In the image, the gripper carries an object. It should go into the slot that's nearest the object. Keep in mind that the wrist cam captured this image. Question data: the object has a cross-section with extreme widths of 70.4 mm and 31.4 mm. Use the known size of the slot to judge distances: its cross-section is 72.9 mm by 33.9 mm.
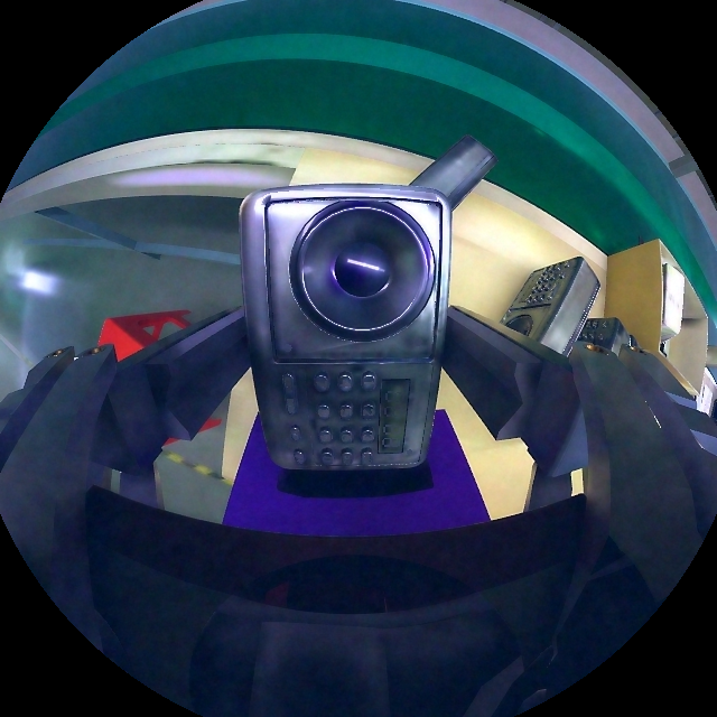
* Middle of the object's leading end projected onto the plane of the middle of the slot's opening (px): (347, 460)

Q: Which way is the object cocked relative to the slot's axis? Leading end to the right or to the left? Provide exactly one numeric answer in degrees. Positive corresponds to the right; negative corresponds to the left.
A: +1
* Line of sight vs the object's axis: 49 deg

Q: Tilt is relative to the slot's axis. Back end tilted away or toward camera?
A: away

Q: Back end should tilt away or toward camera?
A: toward
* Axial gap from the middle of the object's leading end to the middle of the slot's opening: 0.0060 m

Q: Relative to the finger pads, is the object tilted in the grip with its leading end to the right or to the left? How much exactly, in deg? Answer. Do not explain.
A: 0 deg

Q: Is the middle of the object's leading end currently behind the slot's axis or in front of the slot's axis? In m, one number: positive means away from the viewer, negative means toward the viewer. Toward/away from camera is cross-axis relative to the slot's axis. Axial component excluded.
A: +0.0050
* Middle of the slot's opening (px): (354, 468)
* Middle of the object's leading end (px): (347, 452)
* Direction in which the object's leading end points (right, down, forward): [0.00, 0.93, 0.36]
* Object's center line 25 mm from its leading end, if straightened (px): (347, 413)
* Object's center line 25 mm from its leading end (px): (346, 408)

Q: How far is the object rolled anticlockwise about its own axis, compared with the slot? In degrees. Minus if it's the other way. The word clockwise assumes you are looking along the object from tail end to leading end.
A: -1
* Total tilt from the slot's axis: 8 deg
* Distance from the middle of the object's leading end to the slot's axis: 0.0060 m
